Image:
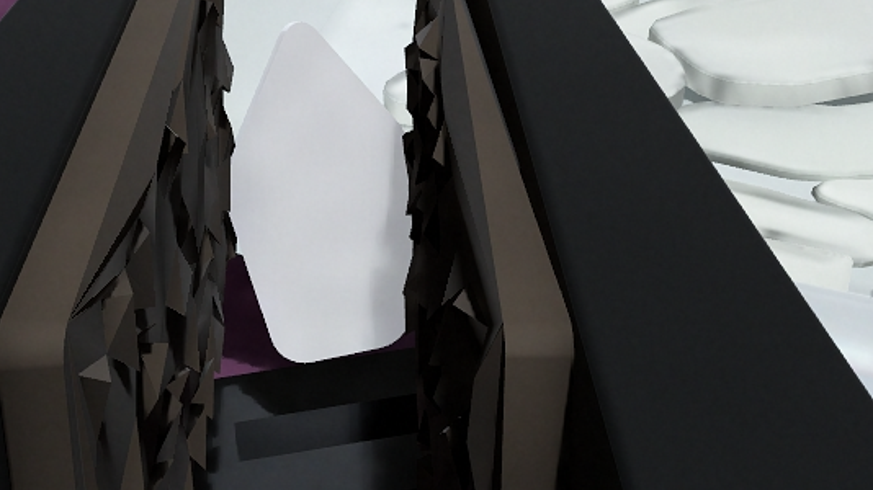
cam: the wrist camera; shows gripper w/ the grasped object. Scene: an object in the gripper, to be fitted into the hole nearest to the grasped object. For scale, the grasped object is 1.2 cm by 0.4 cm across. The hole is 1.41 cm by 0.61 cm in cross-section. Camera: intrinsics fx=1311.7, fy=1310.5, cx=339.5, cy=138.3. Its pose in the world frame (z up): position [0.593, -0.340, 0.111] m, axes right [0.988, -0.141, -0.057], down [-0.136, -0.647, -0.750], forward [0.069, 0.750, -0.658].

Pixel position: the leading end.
[340, 349]

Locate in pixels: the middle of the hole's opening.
[343, 424]

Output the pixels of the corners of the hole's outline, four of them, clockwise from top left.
[234, 422], [440, 389], [458, 426], [237, 462]

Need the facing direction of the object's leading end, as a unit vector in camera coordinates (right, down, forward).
[0.12, 0.99, 0.10]

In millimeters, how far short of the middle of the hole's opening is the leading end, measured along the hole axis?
5.0 mm

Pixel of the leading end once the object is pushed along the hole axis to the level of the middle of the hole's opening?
[349, 420]

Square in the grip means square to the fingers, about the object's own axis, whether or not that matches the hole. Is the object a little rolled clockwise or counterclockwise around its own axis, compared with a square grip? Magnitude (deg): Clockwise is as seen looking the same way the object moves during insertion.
counterclockwise, 7.6 degrees

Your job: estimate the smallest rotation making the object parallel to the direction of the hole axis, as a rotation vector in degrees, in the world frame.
[6, -1, 0]

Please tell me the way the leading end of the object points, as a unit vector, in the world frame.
[-0.01, -0.58, -0.81]

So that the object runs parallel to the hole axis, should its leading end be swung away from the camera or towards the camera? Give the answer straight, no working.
away

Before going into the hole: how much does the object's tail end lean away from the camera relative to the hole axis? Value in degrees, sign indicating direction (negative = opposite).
+6.4
